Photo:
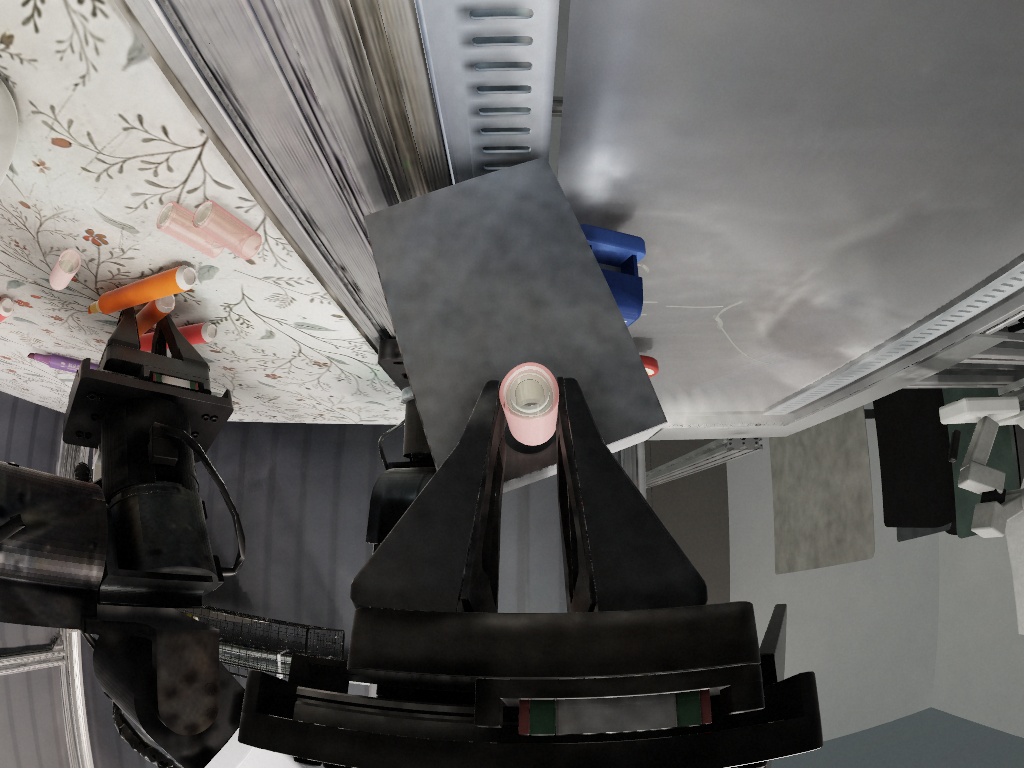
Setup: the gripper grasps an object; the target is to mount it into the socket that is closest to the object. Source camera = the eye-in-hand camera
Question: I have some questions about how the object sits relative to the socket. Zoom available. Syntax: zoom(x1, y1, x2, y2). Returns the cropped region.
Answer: zoom(460, 360, 570, 470)
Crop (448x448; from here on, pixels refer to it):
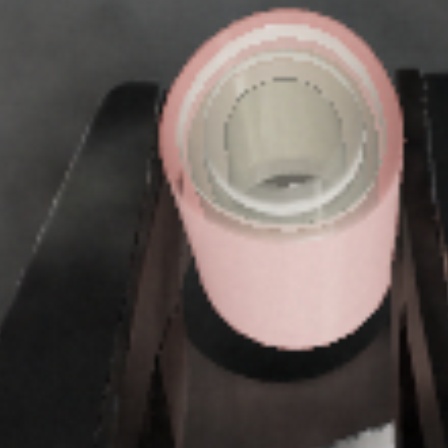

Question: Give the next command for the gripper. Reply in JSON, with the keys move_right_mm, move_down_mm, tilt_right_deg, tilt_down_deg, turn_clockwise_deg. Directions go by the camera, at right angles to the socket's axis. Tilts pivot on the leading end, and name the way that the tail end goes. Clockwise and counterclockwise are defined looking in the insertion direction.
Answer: {"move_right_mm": -1.2, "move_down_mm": 0.6, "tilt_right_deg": 1, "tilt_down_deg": 1, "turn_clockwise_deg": 0}

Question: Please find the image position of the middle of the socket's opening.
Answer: [281, 263]

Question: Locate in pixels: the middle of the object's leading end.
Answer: [296, 251]

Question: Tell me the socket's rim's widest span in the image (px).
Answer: 241 px

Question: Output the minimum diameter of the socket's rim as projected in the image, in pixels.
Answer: 235 px

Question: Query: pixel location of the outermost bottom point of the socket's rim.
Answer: [282, 382]

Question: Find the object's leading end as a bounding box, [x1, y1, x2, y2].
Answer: [197, 156, 395, 349]

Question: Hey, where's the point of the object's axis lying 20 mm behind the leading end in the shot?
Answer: [289, 187]

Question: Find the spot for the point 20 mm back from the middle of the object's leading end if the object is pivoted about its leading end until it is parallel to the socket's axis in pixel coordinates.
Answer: [292, 194]

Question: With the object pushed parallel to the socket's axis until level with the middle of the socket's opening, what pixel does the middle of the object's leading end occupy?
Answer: [296, 255]

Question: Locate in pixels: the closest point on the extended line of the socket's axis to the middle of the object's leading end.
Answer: [280, 259]

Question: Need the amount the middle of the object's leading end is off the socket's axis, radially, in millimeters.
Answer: 1.3 mm
